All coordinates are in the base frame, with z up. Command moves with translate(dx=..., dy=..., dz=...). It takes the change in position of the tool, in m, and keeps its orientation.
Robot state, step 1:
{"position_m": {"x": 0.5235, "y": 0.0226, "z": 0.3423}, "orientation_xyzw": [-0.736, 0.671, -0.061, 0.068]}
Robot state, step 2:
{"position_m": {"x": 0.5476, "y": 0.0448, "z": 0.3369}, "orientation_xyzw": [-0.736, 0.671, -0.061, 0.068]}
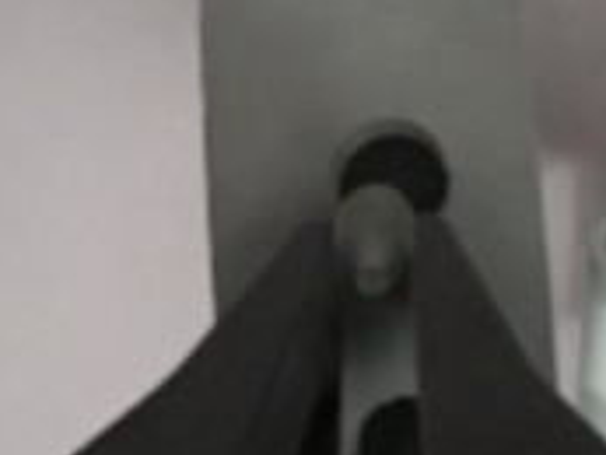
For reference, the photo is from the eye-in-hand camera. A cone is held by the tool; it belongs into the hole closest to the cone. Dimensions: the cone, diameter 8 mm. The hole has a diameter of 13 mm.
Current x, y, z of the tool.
{"x": 0.5476, "y": 0.0448, "z": 0.3369}
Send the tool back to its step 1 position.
translate(dx=-0.0241, dy=-0.0222, dz=0.0054)
